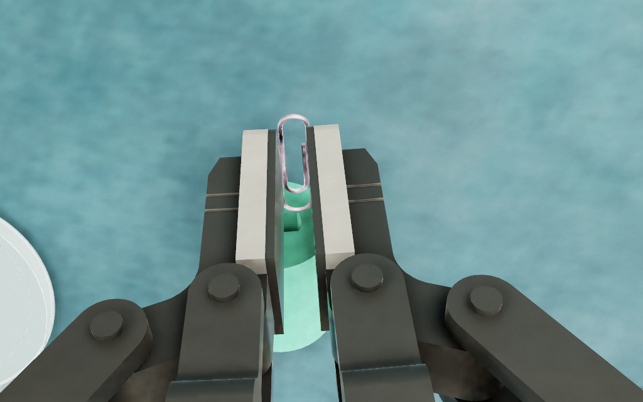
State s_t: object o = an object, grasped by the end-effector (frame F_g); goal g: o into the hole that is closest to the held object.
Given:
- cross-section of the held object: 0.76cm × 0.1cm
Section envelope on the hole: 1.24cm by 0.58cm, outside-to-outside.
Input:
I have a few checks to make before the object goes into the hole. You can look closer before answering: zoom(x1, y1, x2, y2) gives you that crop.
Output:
zoom(230, 90, 390, 250)
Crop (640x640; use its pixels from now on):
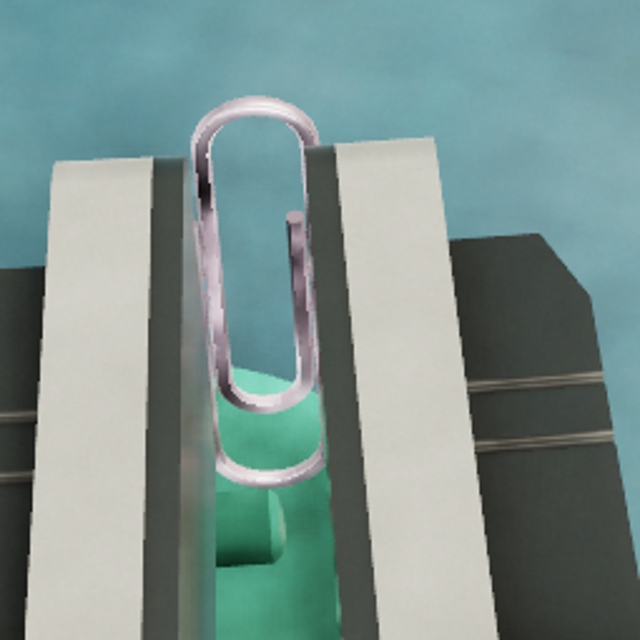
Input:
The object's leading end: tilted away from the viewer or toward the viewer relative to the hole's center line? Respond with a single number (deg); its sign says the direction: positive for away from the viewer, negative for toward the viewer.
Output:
0.0
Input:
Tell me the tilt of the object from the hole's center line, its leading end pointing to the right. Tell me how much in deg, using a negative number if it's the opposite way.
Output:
+1.0
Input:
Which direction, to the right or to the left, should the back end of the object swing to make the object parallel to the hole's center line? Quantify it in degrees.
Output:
Right, 1.0 degrees
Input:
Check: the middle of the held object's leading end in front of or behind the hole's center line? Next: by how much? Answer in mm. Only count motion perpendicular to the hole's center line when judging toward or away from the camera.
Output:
Behind, 1.7 mm
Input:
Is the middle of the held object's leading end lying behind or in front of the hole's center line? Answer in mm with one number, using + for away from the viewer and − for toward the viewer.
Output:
+1.7
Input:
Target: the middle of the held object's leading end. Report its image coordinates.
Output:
(274, 485)
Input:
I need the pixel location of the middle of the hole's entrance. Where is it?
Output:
(176, 532)
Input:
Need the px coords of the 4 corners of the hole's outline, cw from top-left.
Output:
(67, 502), (281, 487), (287, 562), (68, 578)
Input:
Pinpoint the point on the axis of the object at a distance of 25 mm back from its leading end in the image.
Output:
(246, 157)
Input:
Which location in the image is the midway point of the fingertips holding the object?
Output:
(259, 372)
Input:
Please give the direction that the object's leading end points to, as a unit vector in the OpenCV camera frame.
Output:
[0.04, 0.68, 0.73]
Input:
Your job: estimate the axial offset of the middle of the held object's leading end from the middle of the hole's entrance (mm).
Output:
1.4 mm
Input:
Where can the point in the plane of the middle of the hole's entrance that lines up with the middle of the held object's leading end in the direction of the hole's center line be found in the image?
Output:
(275, 501)
